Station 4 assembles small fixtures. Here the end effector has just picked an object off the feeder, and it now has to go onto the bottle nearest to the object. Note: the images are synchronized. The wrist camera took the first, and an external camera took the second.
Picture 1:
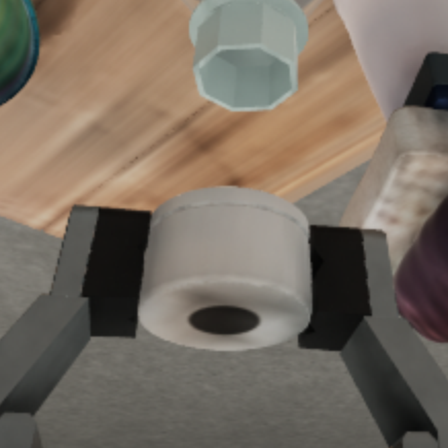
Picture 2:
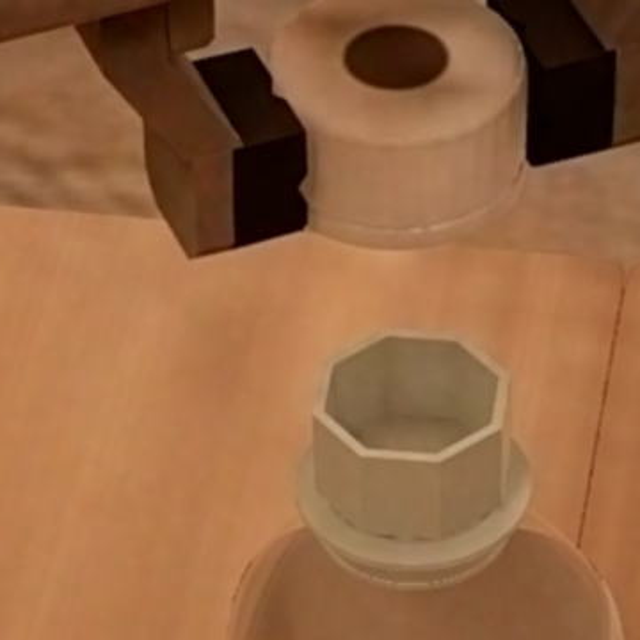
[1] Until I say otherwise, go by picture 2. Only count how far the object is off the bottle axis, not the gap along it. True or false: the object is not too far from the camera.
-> True

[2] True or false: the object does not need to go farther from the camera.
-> False

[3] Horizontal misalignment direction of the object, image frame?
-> left

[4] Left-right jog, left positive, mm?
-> -1.4 mm

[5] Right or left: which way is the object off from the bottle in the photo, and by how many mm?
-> Left, 1.4 mm
